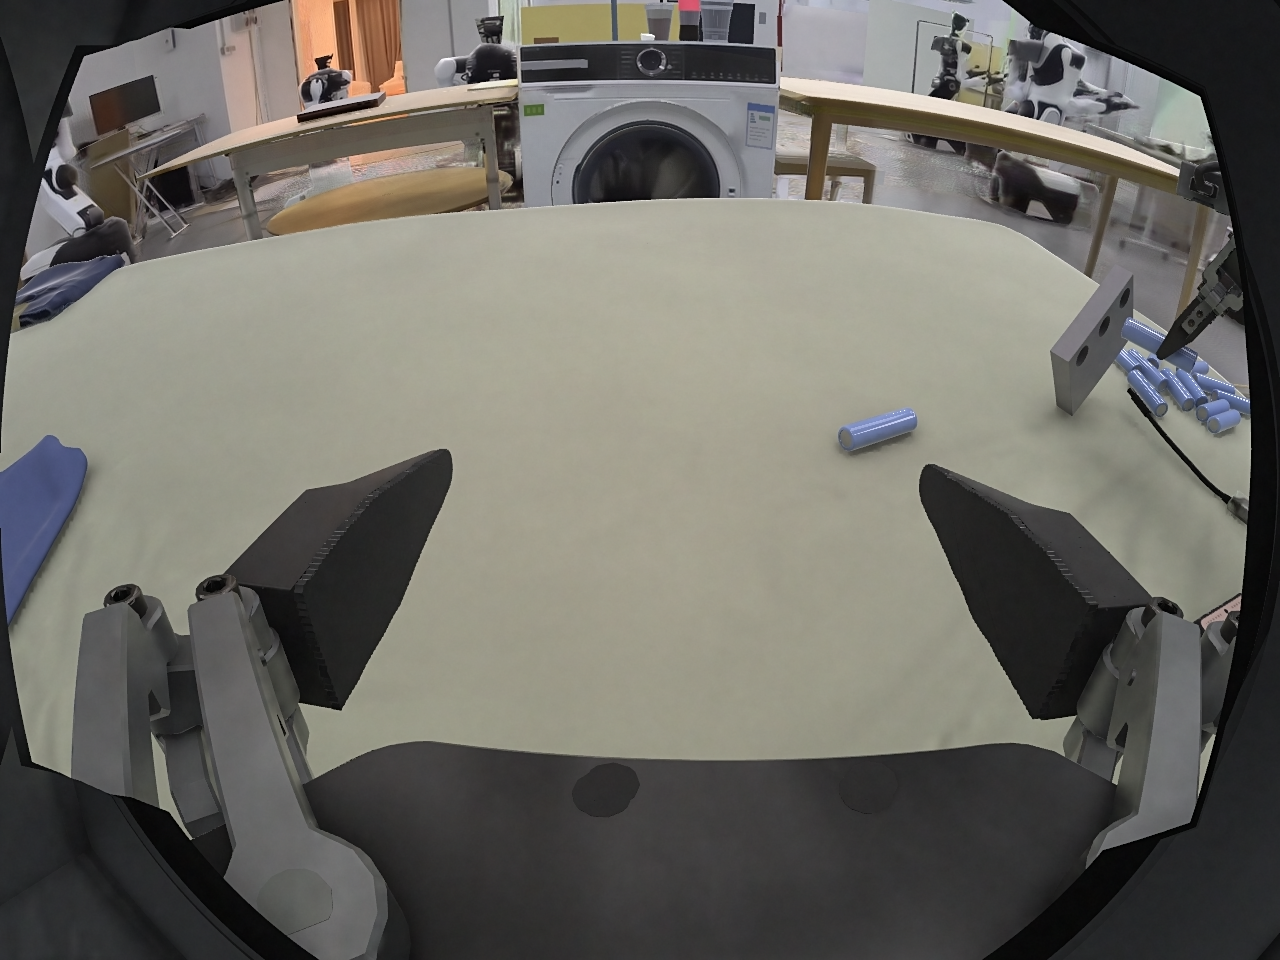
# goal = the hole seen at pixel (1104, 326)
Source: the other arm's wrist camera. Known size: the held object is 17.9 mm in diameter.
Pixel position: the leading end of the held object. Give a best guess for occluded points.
(1124, 326)
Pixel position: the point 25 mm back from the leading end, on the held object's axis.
(1151, 340)
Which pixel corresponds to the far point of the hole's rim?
(1107, 328)
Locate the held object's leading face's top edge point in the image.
(1128, 316)
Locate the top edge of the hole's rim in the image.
(1109, 316)
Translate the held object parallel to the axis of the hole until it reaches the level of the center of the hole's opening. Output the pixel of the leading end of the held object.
(1103, 314)
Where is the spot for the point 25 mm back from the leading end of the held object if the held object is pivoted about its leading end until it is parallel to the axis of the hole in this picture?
(1150, 341)
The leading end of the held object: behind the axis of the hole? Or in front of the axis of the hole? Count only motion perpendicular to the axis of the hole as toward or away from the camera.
in front
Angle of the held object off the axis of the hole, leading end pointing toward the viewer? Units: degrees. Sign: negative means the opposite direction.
+8
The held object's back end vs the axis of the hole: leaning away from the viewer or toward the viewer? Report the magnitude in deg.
8° away
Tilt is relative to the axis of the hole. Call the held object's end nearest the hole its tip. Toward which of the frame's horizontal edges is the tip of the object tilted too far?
Toward the bottom edge
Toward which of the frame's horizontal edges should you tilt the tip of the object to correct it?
Toward the top edge
